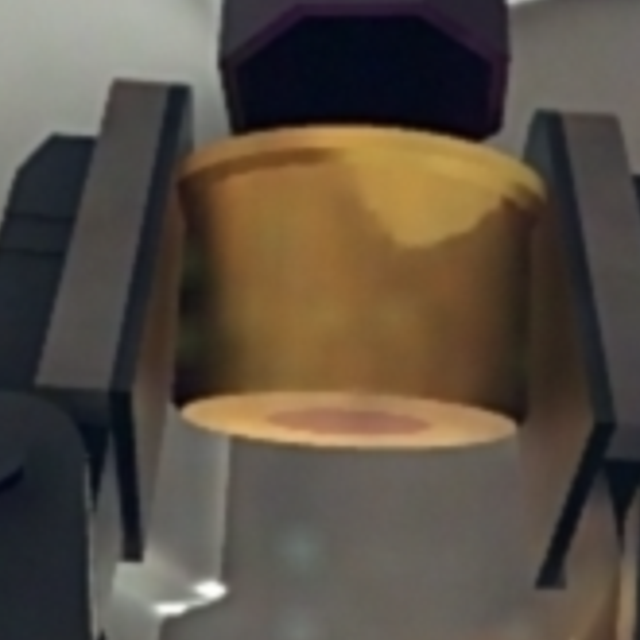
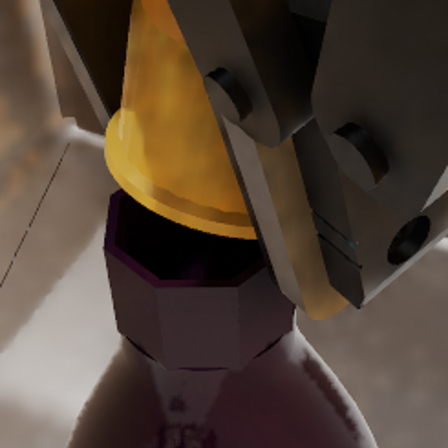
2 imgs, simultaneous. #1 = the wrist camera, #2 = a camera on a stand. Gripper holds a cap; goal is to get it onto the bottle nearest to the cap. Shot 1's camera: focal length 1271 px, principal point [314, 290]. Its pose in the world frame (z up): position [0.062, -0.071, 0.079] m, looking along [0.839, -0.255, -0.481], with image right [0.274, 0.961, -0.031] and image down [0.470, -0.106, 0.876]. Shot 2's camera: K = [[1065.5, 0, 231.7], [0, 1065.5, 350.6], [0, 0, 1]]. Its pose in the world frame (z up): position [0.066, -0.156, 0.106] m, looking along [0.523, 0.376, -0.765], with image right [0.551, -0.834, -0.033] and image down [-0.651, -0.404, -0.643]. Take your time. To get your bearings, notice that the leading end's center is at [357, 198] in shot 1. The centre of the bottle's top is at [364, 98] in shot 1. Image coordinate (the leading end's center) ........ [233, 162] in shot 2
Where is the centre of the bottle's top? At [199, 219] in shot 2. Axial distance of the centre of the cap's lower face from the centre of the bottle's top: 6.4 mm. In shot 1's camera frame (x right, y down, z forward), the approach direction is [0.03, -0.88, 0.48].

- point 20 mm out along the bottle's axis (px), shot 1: [361, 301]
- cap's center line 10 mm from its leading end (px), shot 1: [353, 308]
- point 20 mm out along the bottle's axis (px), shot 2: [189, 92]
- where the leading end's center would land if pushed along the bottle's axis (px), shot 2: [235, 199]
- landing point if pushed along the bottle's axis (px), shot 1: [358, 138]
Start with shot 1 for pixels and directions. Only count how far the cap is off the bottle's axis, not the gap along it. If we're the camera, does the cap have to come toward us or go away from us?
toward us
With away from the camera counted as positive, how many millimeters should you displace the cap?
-6 mm
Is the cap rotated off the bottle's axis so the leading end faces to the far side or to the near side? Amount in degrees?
14 degrees to the near side
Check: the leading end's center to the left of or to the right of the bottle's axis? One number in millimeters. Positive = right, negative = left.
0
